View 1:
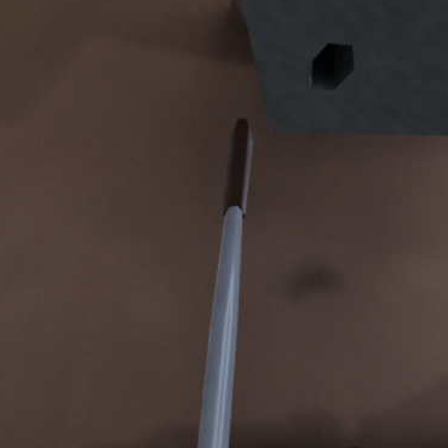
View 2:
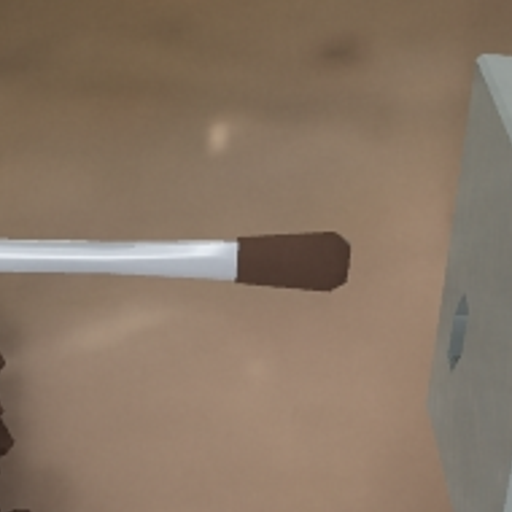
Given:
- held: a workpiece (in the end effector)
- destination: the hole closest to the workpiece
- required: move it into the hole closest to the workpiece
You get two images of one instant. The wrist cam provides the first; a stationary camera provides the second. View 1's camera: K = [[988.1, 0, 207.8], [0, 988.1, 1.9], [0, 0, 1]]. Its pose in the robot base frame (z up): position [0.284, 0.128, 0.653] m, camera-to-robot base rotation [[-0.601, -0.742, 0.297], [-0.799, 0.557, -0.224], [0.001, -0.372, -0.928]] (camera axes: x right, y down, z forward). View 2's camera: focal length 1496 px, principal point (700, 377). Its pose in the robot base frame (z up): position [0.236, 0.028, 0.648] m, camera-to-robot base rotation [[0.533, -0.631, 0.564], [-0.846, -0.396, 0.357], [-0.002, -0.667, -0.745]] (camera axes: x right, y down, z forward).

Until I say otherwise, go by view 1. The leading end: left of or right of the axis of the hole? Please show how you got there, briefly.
Leading end at (241, 128), hole at (330, 67)
Gap along the axis ≈ 9.0 mm
Pushed straight in, it lands at (249, 58)
Its miss has a component of 82.1 px left
Scale that way ≈ 9.05 px/mm
Offset = 82.1 / 9.05 = 9.1 mm
Answer: Left
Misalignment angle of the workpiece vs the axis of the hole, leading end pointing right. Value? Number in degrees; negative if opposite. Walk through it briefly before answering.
Leading end at (241, 128)
30 mm back along its center line: (215, 426)
If it were straight, that would be at (209, 425)
The difference has a component of 6.2 px right
At about 11.49 px/mm, that's 6.2 / 11.49 = 0.5 mm
Its tail end leans asin(0.5 / 30) = 1° that way, so its leading end points left
Answer: -1
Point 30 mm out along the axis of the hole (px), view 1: (318, 335)
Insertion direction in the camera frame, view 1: [0.11, -0.78, 0.61]
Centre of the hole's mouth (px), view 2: (457, 333)
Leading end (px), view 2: (348, 262)
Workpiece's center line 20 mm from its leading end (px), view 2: (117, 258)
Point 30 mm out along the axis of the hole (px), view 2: (104, 325)
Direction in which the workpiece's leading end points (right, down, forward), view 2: [0.93, -0.01, 0.36]
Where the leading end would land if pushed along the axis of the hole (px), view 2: (444, 266)
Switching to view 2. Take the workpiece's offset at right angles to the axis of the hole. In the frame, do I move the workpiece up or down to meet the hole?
down
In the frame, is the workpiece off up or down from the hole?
up
